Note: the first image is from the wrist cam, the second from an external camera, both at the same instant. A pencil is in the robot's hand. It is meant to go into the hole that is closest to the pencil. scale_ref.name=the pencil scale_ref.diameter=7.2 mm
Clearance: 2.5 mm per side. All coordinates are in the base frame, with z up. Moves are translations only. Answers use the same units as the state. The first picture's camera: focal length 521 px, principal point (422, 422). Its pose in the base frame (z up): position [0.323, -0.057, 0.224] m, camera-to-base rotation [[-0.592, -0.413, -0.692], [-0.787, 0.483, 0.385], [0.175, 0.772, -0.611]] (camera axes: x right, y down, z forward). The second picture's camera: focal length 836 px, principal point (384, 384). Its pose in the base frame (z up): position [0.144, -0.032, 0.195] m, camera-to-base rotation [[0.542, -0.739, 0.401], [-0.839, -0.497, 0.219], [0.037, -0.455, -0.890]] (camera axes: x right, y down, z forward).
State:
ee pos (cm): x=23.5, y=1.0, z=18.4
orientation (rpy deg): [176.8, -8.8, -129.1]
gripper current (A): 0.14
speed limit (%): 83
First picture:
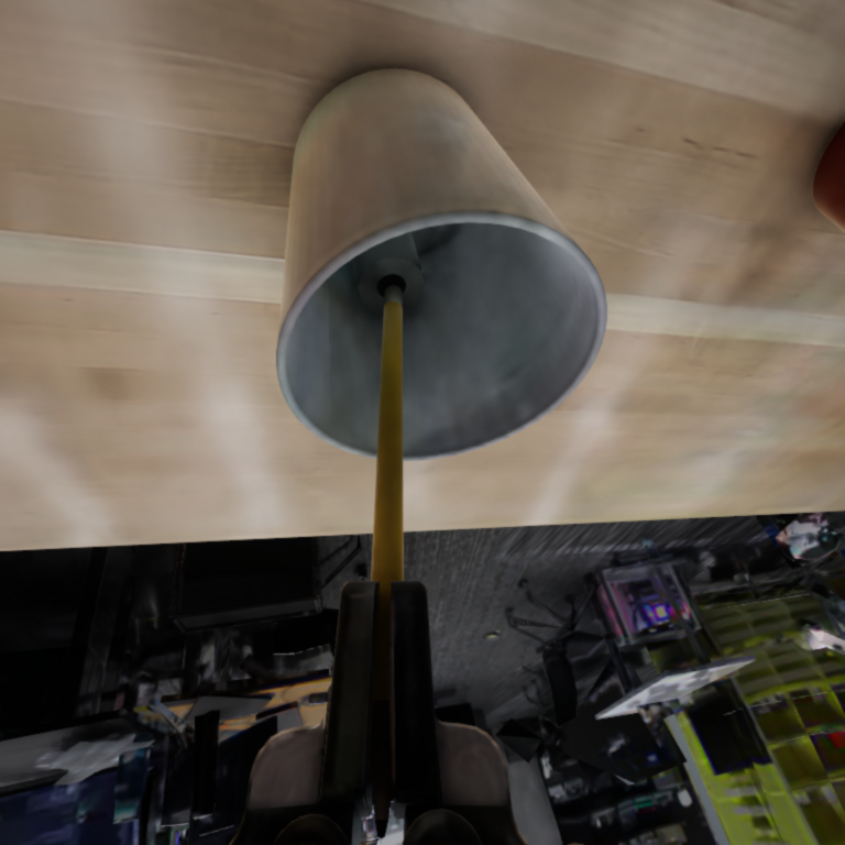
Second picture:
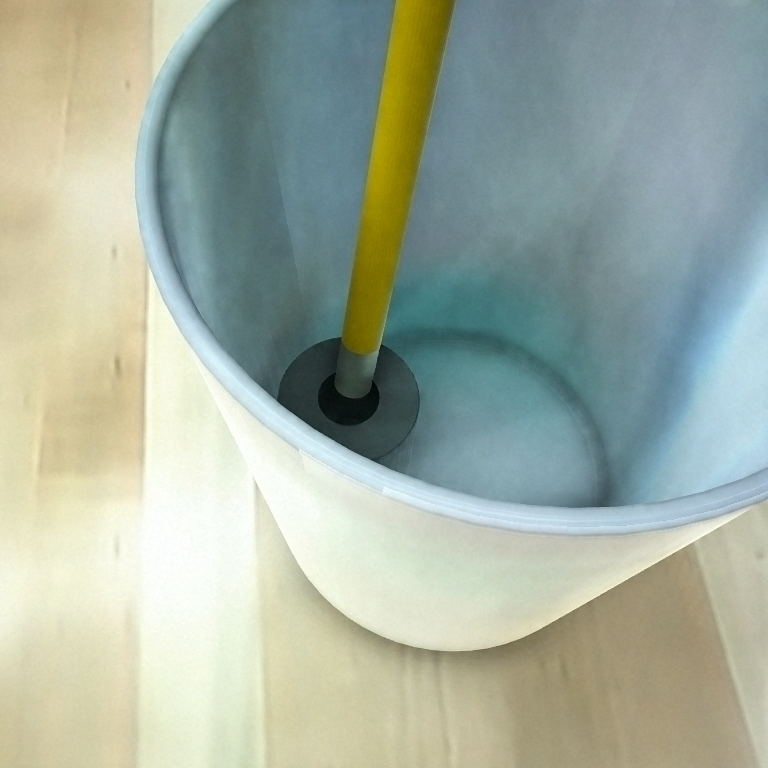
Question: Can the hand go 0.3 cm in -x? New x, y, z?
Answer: x=23.2, y=1.0, z=18.4
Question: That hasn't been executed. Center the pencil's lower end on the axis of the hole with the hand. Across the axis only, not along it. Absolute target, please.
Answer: x=23.5, y=1.1, z=18.4
